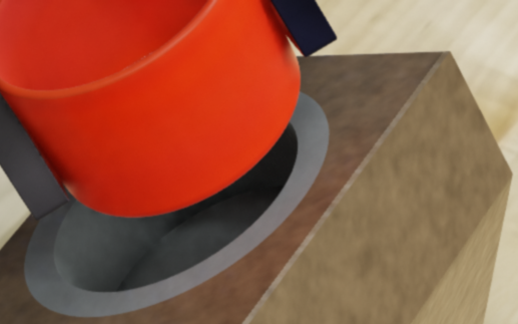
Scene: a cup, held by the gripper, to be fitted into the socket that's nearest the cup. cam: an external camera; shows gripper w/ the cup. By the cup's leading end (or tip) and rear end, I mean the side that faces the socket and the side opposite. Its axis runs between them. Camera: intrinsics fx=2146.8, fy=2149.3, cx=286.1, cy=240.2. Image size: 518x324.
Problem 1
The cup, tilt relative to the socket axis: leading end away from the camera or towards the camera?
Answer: Away
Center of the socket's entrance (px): (174, 196)
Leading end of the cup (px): (184, 126)
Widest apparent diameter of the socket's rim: 275 px
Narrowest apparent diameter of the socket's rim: 133 px
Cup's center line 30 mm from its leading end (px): (116, 13)
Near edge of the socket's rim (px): (209, 257)
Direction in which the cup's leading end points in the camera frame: [0.39, 0.66, 0.64]
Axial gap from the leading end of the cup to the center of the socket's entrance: 11.8 mm
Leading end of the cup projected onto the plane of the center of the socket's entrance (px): (212, 172)
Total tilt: 9 degrees
